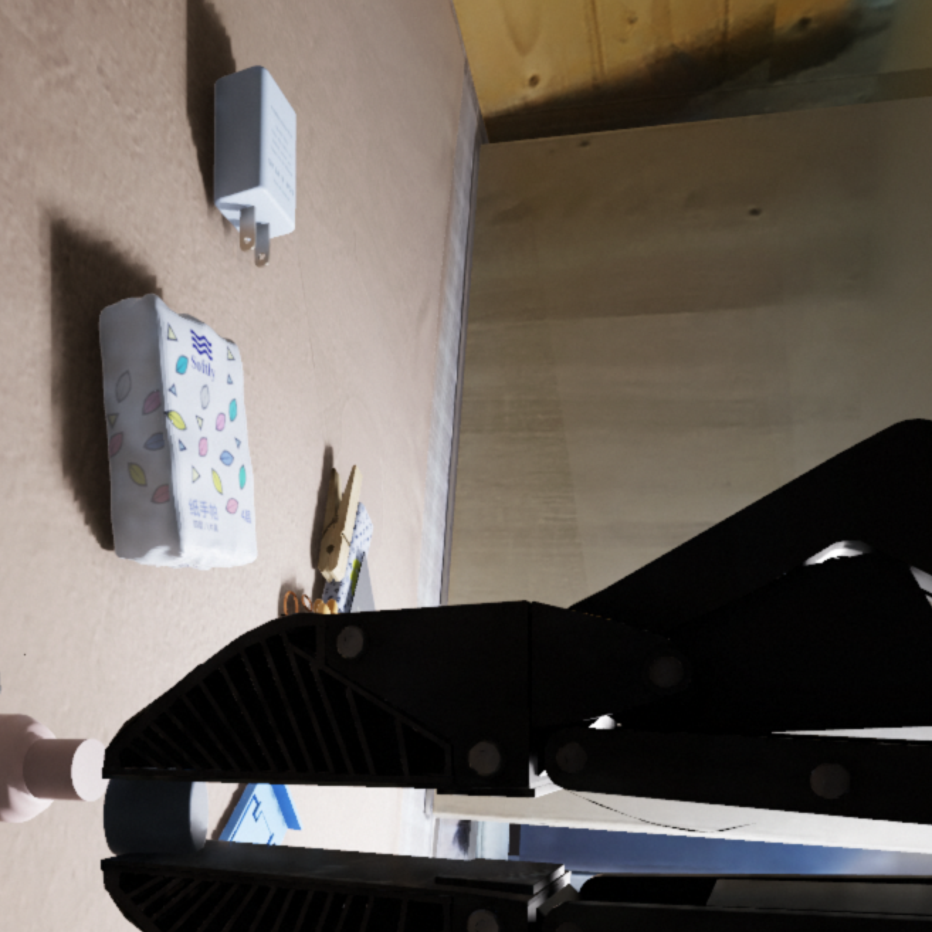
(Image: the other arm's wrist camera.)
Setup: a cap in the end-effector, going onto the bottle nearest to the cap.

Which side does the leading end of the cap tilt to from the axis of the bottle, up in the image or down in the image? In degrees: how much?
2 deg down
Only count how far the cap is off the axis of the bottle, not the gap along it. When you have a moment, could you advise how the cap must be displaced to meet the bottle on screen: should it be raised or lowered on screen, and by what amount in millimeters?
Raised, 7.4 mm
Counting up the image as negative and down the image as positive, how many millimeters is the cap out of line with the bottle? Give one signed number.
+7.4 mm
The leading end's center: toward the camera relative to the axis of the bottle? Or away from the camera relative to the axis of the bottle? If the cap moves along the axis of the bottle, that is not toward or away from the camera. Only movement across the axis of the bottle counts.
Toward
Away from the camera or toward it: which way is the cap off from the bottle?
toward
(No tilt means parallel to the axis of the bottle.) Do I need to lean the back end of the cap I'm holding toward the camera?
Yes.
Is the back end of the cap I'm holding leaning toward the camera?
No.
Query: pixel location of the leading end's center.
(115, 812)
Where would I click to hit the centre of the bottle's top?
(91, 770)
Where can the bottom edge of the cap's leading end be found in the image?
(114, 856)
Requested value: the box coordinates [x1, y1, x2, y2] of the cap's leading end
[101, 769, 129, 856]
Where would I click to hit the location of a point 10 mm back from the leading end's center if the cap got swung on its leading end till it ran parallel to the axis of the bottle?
(164, 814)
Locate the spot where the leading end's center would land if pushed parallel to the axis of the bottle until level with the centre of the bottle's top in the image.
(77, 810)
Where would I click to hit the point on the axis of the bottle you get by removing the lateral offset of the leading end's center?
(130, 770)
